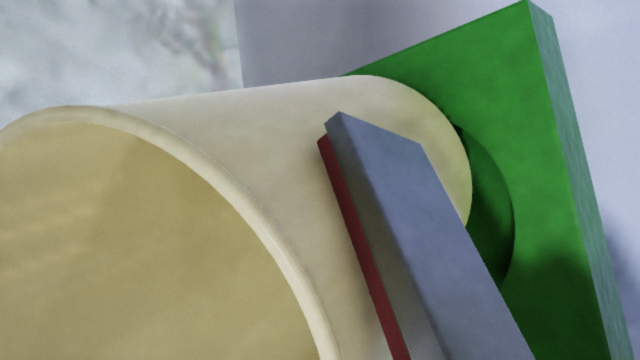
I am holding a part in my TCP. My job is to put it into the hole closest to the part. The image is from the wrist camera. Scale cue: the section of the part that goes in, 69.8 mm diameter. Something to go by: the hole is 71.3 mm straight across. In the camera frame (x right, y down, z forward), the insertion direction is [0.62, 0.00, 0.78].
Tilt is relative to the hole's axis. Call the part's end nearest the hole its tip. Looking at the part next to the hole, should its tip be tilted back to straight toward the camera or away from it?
Its tip should be tilted back toward the camera.
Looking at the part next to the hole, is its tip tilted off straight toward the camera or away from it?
Its tip is tilted off away from the camera.
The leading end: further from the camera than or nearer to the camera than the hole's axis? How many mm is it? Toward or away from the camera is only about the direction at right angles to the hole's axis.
Further, 7 mm
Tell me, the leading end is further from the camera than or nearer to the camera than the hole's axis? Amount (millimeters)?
Further, 7 mm
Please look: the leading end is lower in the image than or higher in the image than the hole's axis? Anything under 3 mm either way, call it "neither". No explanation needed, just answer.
Higher
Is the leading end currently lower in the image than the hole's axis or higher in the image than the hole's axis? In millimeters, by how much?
Higher, 14 mm
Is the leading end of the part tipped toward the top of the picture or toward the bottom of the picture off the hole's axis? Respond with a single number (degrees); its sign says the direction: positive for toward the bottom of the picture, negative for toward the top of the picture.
-16.1
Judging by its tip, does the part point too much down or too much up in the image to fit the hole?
up
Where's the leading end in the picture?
(365, 182)
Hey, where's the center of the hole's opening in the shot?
(405, 223)
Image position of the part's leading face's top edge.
(345, 76)
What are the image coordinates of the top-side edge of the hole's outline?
(397, 114)
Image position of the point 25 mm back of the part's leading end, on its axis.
(331, 205)
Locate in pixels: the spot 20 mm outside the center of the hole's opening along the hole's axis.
(371, 228)
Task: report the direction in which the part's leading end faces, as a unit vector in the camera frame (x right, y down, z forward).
[0.45, -0.27, 0.85]
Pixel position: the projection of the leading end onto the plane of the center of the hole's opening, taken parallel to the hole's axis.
(383, 181)
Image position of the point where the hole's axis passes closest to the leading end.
(388, 225)
